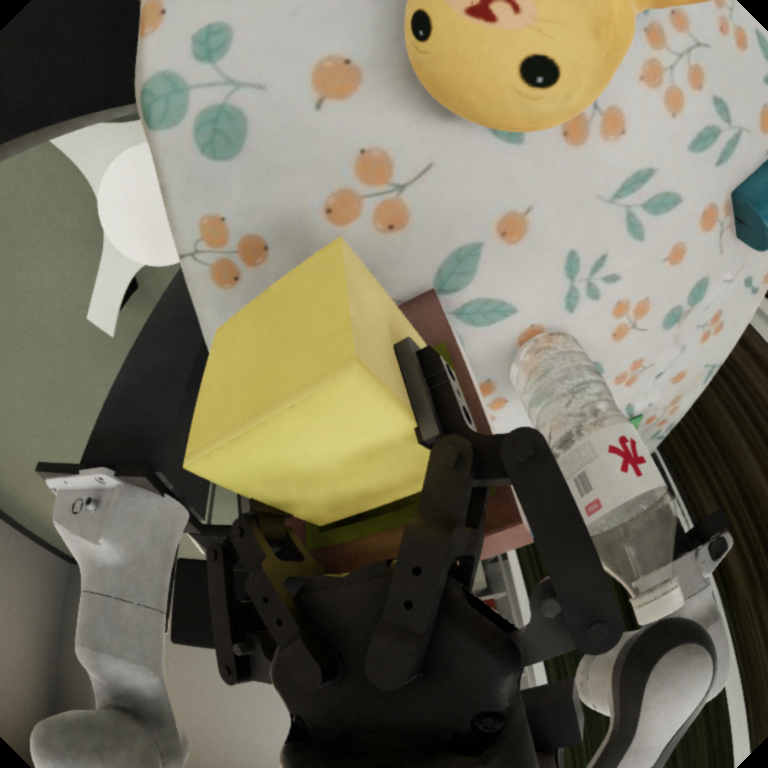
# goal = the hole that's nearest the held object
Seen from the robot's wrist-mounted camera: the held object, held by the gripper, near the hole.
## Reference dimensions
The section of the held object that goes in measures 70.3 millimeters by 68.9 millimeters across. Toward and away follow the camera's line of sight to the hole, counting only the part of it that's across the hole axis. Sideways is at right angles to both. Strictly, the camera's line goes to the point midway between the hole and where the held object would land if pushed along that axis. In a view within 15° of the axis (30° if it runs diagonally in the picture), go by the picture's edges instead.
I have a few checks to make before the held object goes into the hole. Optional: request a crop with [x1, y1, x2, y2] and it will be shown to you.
[180, 290, 590, 700]
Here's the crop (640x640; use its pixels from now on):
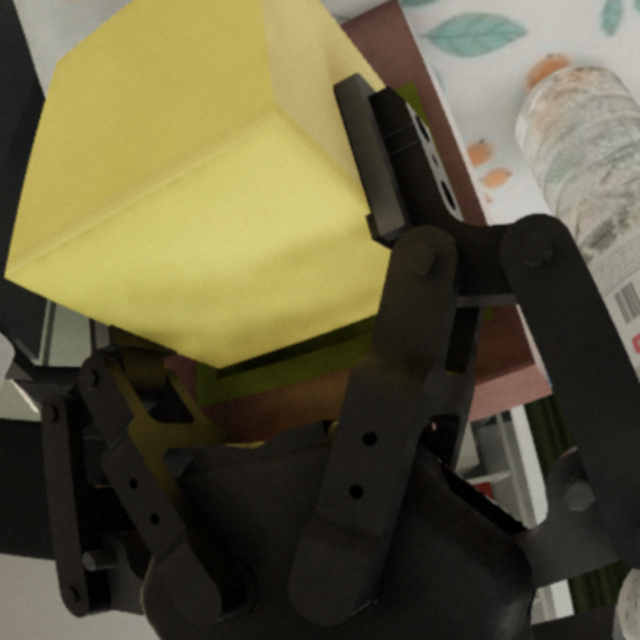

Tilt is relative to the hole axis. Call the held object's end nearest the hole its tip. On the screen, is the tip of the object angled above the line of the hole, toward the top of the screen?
Yes

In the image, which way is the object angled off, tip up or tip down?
Tip up

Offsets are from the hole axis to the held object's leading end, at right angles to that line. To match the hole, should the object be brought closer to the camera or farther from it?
Farther

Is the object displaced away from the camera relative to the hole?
No

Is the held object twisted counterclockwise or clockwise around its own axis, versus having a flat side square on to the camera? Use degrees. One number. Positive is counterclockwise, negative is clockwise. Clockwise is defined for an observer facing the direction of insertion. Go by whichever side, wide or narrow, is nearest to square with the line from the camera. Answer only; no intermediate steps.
-36
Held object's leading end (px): (306, 225)
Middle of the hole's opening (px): (312, 237)
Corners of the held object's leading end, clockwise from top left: (212, 182), (387, 88), (447, 285), (219, 369)
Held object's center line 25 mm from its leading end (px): (254, 185)
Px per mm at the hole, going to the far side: 2.4

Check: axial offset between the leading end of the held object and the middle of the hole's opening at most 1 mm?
No
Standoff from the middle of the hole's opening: 10.7 mm
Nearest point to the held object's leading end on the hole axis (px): (294, 221)
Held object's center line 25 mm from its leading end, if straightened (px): (259, 180)
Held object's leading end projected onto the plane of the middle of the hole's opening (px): (323, 241)
